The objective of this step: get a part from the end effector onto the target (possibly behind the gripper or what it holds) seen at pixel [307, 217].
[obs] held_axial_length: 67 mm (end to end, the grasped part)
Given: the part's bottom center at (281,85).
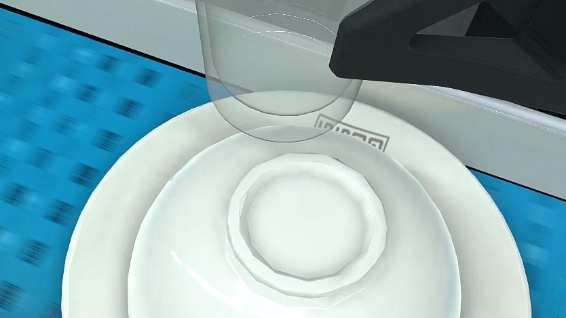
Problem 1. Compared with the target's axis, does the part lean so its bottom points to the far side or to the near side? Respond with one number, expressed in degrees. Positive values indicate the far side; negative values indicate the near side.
1
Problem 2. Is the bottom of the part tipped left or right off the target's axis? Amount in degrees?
0 degrees
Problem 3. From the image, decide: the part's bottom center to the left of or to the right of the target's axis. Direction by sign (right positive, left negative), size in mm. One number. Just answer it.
-13
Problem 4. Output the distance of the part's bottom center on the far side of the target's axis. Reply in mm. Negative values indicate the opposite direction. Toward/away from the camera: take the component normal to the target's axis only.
26
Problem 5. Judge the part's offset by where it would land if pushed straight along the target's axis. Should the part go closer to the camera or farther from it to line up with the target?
Closer
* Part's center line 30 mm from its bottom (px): (291,2)
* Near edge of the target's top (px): (296,293)
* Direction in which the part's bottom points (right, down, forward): [-0.02, 0.48, 0.87]
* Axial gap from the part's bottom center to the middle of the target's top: 24 mm
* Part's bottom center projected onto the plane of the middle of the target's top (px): (275,135)
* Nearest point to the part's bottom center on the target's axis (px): (318,173)
